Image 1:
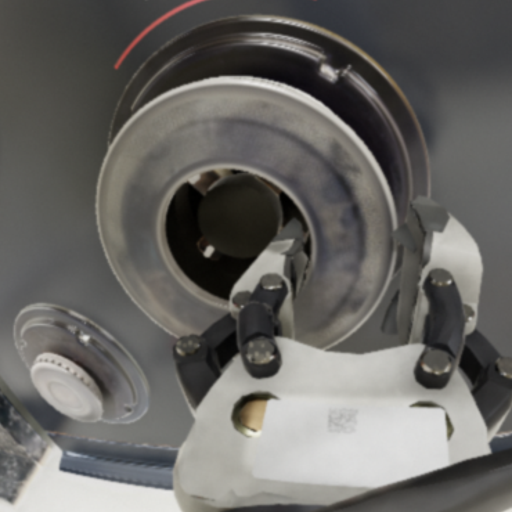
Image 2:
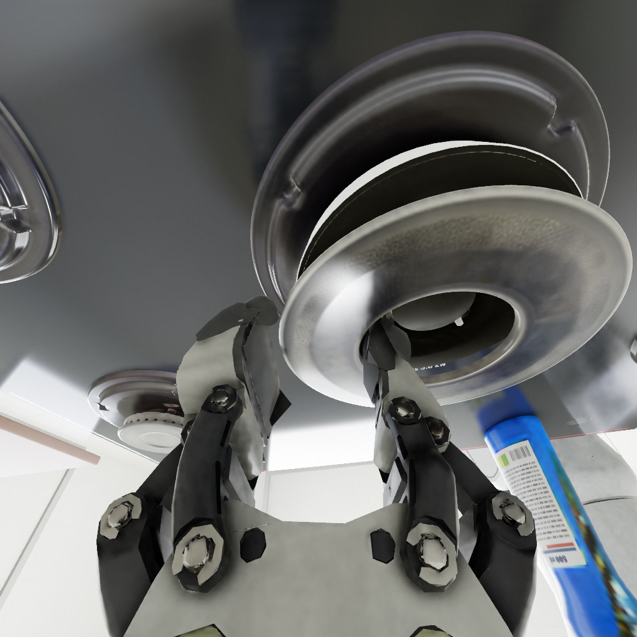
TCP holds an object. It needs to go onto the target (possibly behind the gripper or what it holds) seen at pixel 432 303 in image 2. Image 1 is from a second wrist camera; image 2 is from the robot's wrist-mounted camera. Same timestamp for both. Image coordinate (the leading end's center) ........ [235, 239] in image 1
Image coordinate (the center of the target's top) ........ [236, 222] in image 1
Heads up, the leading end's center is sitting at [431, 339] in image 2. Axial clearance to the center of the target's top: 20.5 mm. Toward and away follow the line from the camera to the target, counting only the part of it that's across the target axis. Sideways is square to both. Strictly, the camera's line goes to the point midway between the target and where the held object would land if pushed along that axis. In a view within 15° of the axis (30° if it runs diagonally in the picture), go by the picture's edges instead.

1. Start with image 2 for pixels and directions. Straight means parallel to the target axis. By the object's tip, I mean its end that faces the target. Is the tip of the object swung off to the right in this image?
Yes.

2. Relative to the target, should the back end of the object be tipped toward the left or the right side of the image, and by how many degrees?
Toward the right side, 2 degrees

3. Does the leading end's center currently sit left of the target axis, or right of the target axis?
left

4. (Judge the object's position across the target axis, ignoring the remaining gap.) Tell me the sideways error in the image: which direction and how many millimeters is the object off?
Left, 6 mm

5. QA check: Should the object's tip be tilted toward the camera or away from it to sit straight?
The tip should be tilted 2° away from the camera.

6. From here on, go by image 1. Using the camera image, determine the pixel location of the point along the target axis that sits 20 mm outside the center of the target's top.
[223, 243]

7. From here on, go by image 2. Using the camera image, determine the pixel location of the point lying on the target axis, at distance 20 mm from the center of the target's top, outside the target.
[446, 334]

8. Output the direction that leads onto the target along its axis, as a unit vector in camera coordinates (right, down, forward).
[-0.02, -0.72, 0.70]

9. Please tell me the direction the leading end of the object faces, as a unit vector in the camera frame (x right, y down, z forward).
[-0.01, -0.75, 0.66]

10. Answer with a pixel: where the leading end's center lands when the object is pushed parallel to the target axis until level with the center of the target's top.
[419, 307]

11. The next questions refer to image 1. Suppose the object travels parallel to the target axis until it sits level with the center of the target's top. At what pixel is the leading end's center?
[248, 218]
